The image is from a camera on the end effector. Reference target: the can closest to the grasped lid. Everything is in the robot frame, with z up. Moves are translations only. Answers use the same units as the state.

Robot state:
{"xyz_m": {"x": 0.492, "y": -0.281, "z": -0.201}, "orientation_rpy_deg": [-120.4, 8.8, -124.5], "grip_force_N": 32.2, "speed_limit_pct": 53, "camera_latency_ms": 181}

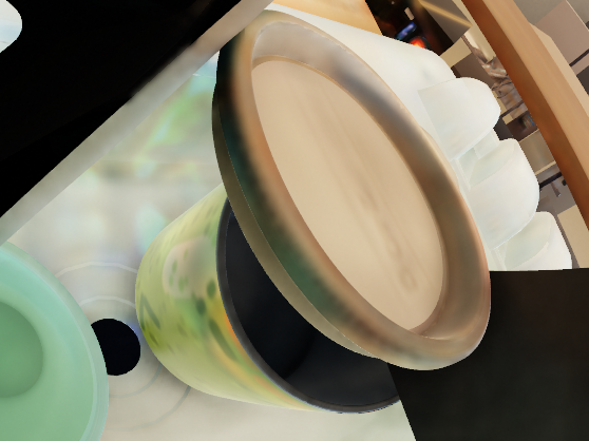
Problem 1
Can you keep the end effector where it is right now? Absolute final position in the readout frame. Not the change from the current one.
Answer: {"x": 0.492, "y": -0.281, "z": -0.201}
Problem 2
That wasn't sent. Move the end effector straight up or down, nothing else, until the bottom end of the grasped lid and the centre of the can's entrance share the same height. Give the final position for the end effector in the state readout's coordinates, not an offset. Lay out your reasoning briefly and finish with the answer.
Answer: Now at {"x": 0.492, "y": -0.281, "z": -0.201}
Move by {"x": 0.000, "y": 0.000, "z": -0.015}
x: 0.492 + 0.000 = 0.492
y: -0.281 + 0.000 = -0.281
z: -0.201 - 0.015 = -0.216
=> {"x": 0.492, "y": -0.281, "z": -0.216}
